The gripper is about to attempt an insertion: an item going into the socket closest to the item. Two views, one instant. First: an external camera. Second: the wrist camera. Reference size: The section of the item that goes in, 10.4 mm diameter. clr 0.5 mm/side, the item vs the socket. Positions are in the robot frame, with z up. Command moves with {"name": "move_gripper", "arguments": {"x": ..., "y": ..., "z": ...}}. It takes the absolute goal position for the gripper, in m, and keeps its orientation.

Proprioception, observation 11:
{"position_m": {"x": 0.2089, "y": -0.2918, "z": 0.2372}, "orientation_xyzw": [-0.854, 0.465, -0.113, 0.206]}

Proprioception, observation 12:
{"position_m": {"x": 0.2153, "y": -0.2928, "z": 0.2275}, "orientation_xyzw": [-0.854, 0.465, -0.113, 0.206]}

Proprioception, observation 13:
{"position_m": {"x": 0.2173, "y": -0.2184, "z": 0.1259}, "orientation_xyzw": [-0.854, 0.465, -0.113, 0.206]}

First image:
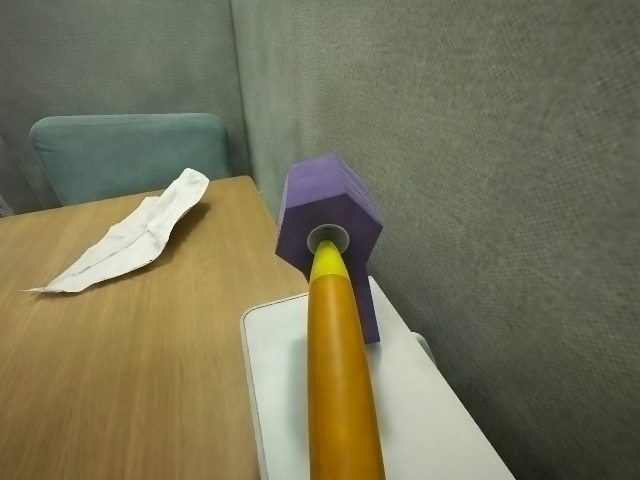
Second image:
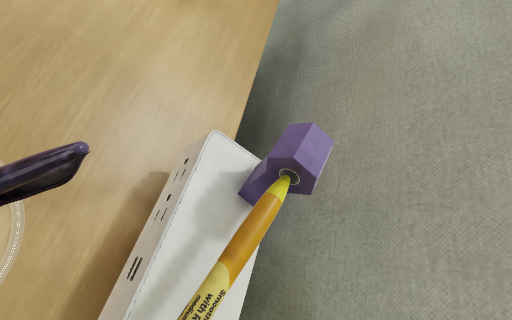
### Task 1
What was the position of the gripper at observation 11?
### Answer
{"x": 0.2089, "y": -0.2918, "z": 0.2372}
